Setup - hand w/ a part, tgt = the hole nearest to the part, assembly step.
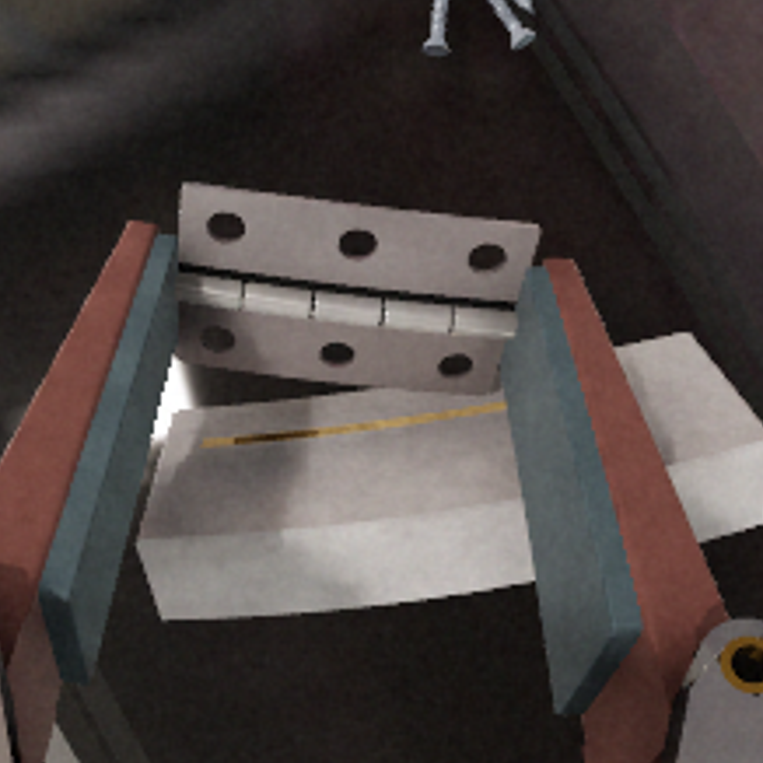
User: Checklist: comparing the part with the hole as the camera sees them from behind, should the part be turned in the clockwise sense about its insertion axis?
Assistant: No

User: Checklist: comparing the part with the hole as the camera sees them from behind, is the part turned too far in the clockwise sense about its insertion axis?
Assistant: Yes

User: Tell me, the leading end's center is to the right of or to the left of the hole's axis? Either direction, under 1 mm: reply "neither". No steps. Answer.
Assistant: Left

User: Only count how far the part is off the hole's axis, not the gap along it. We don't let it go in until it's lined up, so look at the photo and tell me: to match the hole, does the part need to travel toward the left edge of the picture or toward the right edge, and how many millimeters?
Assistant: Toward the right edge, 8 mm

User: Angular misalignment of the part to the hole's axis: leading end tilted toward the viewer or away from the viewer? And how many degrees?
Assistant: 15° away

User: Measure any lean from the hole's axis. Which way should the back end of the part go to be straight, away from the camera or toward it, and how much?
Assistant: Away from the camera, 15 degrees.

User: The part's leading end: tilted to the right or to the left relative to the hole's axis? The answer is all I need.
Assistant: Left
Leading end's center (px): [332, 380]
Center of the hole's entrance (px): [390, 423]
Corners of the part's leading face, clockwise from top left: [175, 356], [487, 391], [488, 397], [174, 361]
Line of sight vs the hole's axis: 56°
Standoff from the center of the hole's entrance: 9 mm
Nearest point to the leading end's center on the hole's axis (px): [383, 377]
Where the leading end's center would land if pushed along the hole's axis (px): [340, 425]
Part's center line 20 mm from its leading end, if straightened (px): [313, 265]
